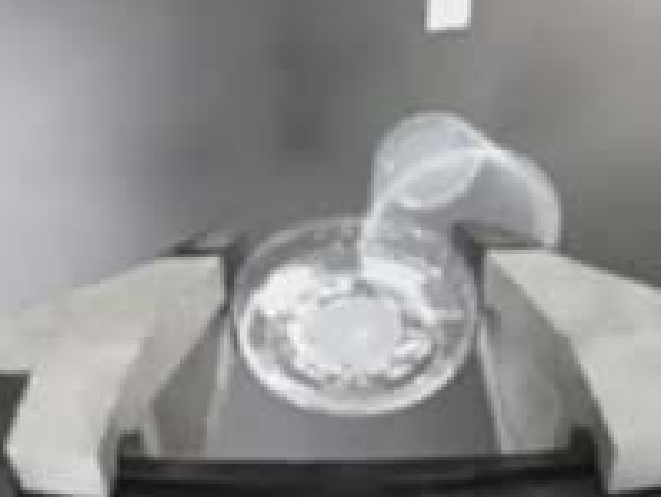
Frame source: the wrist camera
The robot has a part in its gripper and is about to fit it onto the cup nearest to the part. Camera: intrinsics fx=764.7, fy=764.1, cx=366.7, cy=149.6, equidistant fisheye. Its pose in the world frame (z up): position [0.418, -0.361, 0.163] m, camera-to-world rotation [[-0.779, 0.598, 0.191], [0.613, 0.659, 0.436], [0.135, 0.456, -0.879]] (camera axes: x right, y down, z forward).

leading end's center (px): (355, 314)
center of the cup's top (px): (462, 241)
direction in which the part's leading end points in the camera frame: [-0.02, -0.51, 0.86]
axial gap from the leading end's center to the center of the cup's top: 1.53 cm
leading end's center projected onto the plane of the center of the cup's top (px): (346, 267)
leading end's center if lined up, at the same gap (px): (481, 285)
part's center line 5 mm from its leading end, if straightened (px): (358, 331)
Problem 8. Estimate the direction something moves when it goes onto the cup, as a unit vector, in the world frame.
[0.00, 0.00, -1.00]
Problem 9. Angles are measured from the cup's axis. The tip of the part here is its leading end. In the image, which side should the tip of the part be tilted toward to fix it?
Left
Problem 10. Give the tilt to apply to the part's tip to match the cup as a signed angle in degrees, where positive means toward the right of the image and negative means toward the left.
-7°
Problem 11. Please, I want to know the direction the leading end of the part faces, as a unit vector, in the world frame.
[-0.12, 0.03, -0.99]
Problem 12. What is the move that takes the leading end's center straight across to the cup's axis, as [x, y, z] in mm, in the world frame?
[-22.0, 11.9, 0.0]
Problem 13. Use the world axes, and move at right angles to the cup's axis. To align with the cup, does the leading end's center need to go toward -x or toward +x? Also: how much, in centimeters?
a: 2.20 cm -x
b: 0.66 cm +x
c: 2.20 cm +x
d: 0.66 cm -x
a
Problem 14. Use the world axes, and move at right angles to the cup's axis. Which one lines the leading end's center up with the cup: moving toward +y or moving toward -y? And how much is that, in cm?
+y, 1.19 cm
